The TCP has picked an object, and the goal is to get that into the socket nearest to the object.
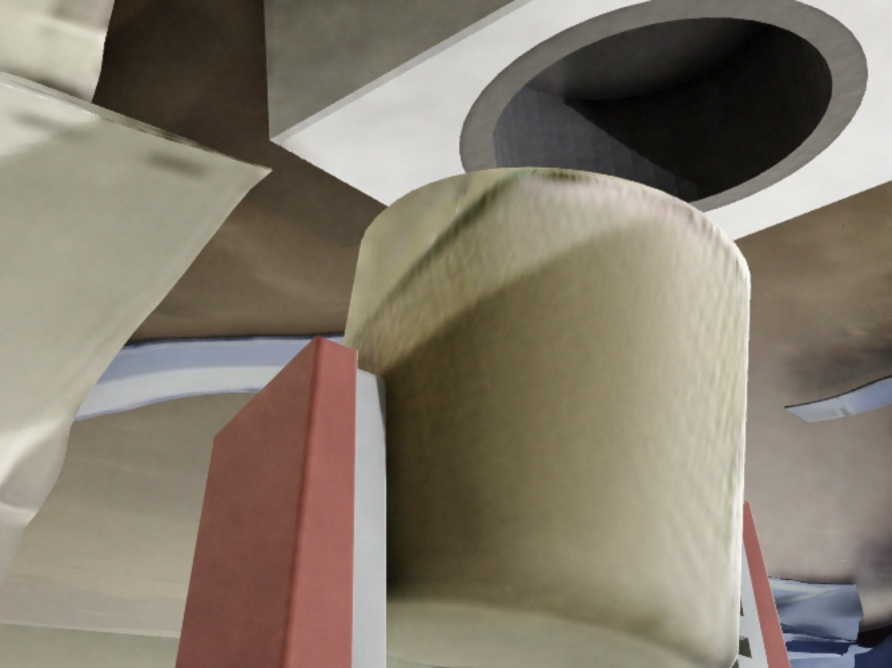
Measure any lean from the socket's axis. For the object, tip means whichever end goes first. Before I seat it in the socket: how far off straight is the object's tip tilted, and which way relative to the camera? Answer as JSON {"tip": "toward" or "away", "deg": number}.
{"tip": "away", "deg": 4}
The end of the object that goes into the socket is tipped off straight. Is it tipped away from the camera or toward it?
away
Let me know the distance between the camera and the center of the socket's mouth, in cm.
14.0 cm
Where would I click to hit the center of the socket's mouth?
(657,128)
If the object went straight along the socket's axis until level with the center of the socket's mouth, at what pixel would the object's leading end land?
(524,78)
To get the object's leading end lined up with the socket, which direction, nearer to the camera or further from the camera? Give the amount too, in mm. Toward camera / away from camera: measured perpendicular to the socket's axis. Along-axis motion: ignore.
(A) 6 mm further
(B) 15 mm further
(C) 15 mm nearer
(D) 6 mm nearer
B
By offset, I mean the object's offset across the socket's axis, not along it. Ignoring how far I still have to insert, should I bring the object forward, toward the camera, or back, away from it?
I should bring it back.
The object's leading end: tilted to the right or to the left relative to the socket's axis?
Right
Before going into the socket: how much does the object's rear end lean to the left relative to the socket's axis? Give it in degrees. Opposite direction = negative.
12
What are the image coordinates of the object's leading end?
(551,268)
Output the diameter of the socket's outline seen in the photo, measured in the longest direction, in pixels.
348
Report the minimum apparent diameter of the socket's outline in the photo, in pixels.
182
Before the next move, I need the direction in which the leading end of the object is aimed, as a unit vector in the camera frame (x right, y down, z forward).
[0.14, -0.92, 0.37]
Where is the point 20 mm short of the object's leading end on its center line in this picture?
(530,458)
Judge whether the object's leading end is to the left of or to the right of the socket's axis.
Left
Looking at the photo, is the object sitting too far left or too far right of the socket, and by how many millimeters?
Too far left, 13 mm
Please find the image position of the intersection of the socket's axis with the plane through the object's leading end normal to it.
(691,305)
